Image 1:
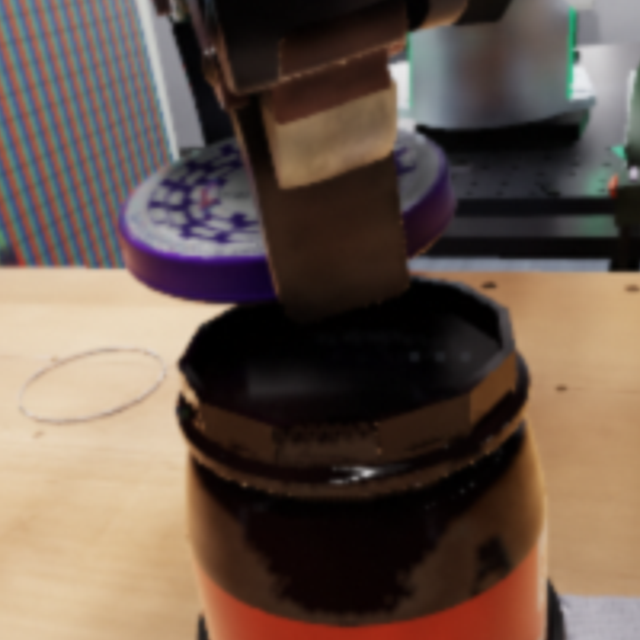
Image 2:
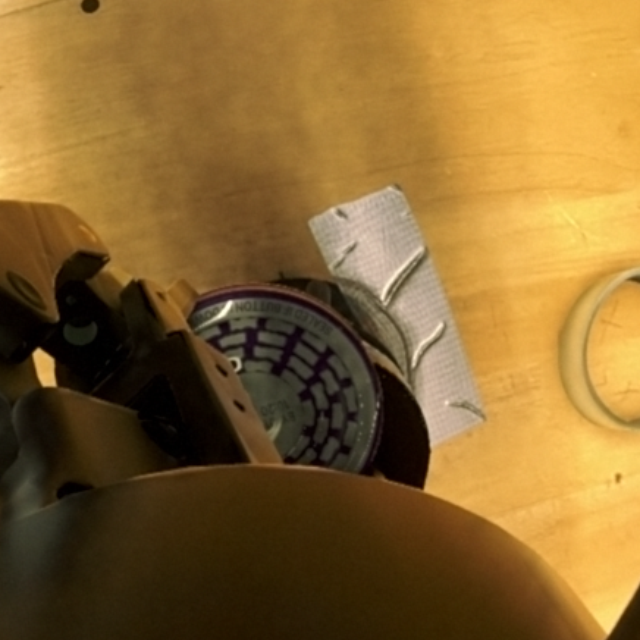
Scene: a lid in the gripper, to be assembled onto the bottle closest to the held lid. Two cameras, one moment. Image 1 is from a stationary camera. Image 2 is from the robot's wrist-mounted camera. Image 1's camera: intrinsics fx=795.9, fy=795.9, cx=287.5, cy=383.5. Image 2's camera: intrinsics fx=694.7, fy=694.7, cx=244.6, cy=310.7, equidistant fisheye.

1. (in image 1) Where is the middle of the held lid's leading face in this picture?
x=287, y=221

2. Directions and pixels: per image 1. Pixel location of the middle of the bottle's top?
x=343, y=335

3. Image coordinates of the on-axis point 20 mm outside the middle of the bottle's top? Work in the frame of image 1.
x=331, y=229

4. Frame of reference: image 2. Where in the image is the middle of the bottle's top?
x=328, y=466

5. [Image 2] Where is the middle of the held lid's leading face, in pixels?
x=253, y=410

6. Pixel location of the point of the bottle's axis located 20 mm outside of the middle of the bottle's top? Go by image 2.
x=336, y=486

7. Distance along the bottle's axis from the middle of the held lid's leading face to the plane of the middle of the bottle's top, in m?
0.0138 m

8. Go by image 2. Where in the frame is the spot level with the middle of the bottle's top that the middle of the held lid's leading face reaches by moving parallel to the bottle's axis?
x=253, y=401

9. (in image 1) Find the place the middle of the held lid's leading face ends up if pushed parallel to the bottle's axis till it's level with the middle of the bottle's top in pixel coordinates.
x=295, y=284

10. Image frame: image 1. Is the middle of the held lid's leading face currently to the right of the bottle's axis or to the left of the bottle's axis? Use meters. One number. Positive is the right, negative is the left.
-0.0079

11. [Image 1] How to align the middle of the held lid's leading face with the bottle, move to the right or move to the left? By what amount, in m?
right, 0.0079 m

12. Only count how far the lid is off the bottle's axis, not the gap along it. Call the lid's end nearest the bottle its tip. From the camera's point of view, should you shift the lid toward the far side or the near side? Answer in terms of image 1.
The near side

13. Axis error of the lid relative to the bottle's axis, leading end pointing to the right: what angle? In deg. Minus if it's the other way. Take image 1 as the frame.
2

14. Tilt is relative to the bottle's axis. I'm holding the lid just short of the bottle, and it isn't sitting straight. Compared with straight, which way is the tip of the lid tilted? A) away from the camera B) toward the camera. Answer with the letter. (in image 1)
A

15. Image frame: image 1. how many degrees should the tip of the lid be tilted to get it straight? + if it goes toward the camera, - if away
+6°
